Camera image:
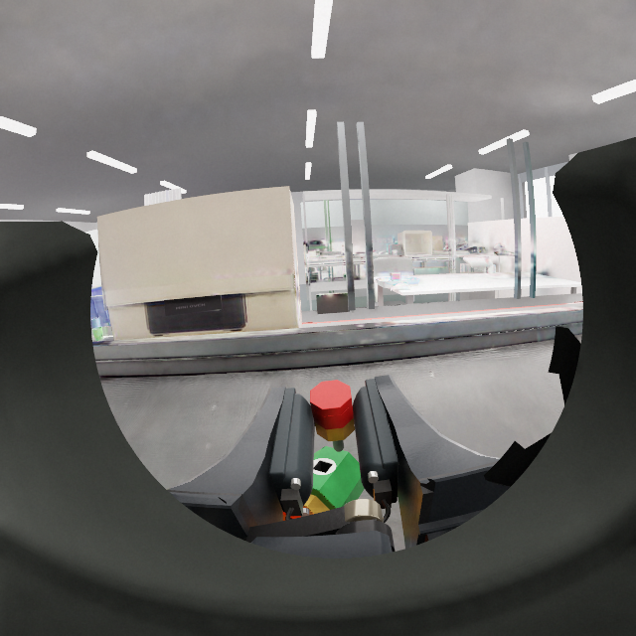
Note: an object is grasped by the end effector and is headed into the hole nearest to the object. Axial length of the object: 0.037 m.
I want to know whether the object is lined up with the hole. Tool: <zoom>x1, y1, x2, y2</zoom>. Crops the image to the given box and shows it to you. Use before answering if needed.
<zoom>260, 390, 390, 520</zoom>
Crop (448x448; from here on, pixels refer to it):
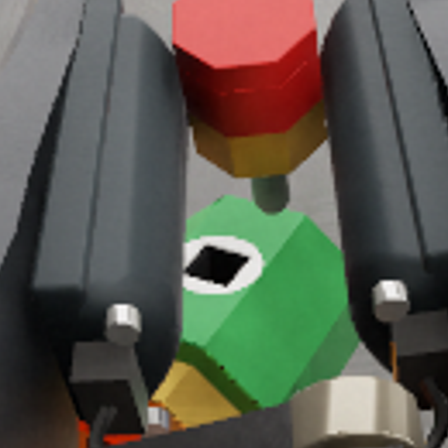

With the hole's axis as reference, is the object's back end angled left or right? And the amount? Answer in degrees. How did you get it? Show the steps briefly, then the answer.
Leading end at (273, 205)
30 mm back along its center line: (249, 56)
If it were straight, that would be at (265, 11)
The difference has a component of 19.8 px left
At about 8.39 px/mm, that's 19.8 / 8.39 = 2.4 mm
Its back end leans asin(2.4 / 30) = 5° that way, so its leading end points right
Answer: 5° left

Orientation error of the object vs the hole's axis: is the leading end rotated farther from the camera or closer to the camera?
farther

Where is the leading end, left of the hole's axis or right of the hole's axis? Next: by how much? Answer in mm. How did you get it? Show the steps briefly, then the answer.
Leading end at (273, 205), hole at (216, 264)
Gap along the axis ≈ 9.9 mm
Pushed straight in, it lands at (275, 260)
Its miss has a component of 59.1 px right
Scale that way ≈ 7.23 px/mm
Offset = 59.1 / 7.23 = 8.2 mm
Answer: 8.2 mm right
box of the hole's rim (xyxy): [183, 244, 248, 284]
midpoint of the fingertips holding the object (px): (251, 49)
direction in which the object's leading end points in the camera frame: [0.14, 0.86, 0.50]
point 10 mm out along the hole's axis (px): (212, 208)
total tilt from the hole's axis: 18°
